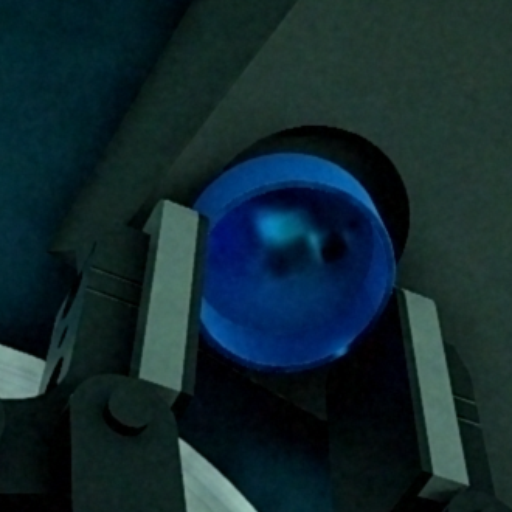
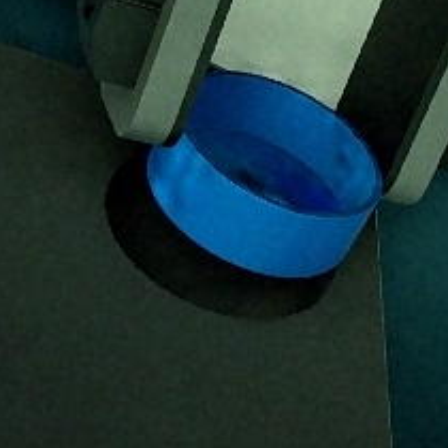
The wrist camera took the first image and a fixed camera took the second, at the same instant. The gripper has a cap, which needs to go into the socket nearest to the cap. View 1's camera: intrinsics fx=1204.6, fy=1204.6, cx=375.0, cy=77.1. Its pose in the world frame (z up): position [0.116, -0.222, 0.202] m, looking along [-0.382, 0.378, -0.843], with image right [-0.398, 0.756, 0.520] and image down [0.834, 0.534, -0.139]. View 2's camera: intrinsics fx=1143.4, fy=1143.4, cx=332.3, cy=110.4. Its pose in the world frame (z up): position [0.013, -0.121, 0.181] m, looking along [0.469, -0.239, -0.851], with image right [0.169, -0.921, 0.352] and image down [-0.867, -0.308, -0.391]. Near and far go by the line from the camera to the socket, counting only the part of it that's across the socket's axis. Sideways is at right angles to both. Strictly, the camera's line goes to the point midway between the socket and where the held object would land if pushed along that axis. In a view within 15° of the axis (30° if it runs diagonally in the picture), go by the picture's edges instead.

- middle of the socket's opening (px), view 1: (306, 227)
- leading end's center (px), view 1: (282, 246)
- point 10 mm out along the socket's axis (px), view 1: (321, 255)
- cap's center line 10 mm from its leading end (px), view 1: (290, 276)
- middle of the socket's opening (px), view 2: (224, 226)
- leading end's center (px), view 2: (250, 199)
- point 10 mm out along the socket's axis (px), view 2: (250, 171)
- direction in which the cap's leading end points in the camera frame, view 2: [-0.43, 0.77, 0.47]
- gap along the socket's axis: 2.7 mm
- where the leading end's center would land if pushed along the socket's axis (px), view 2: (243, 213)
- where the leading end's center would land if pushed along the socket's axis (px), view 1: (278, 239)
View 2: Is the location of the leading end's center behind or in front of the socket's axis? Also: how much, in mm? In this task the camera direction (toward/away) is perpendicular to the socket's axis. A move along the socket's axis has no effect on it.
behind, 4.3 mm
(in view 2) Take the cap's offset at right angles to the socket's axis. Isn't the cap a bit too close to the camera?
No
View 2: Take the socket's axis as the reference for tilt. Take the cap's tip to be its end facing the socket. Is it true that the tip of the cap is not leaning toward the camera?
No
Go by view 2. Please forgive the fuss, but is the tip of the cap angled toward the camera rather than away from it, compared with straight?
Yes
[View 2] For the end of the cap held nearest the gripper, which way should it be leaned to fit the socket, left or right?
left
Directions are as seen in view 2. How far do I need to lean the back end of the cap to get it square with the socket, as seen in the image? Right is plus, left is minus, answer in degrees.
-2°
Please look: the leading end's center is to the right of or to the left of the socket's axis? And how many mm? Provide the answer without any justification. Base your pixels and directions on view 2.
right, 1.6 mm
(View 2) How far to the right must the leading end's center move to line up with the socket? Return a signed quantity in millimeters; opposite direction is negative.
-1.6
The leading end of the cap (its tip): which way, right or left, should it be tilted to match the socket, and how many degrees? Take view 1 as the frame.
Left, 4°
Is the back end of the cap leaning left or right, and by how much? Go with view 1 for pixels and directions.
Left, 4°
